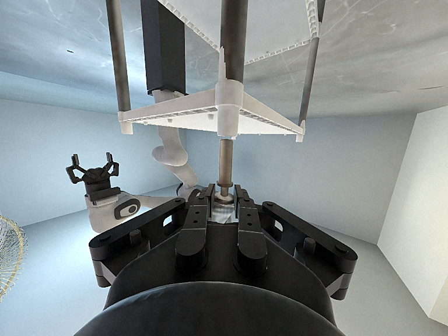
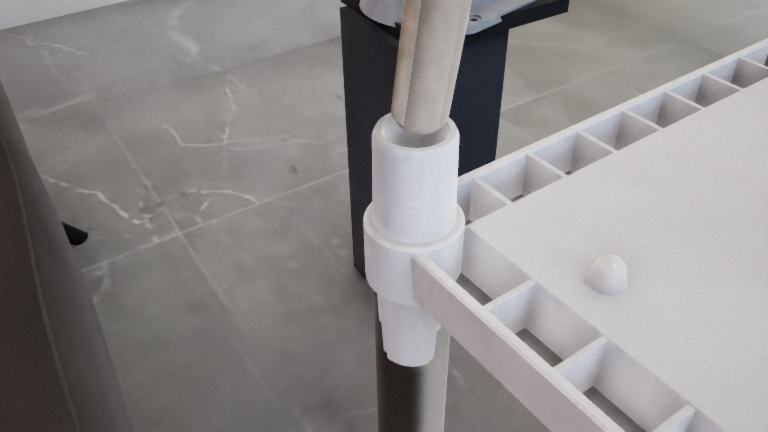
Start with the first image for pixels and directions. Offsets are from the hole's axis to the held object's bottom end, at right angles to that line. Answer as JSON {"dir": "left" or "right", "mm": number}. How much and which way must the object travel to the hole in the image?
{"dir": "right", "mm": 1}
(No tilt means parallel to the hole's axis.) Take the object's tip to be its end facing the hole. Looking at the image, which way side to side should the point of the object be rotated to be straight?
Left
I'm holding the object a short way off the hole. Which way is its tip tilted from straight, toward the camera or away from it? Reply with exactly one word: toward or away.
toward
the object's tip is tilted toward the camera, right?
yes
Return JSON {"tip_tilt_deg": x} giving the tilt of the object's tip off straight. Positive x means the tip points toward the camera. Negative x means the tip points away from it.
{"tip_tilt_deg": 6}
